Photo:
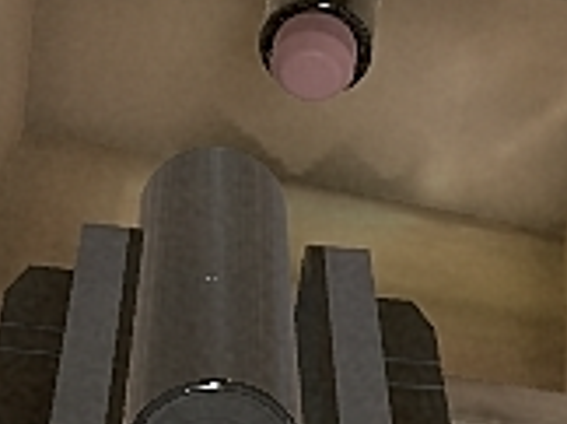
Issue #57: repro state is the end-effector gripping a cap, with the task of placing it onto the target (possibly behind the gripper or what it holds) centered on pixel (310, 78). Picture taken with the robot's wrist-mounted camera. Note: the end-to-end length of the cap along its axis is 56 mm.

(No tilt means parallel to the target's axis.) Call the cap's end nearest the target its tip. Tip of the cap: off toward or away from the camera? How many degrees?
Away, 14°

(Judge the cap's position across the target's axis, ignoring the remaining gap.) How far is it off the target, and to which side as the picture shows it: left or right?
9.1 mm to the left

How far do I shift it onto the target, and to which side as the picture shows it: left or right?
9.1 mm to the right

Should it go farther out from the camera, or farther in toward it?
Farther in toward the camera, 3.5 mm.

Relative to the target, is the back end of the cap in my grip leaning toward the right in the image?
Yes
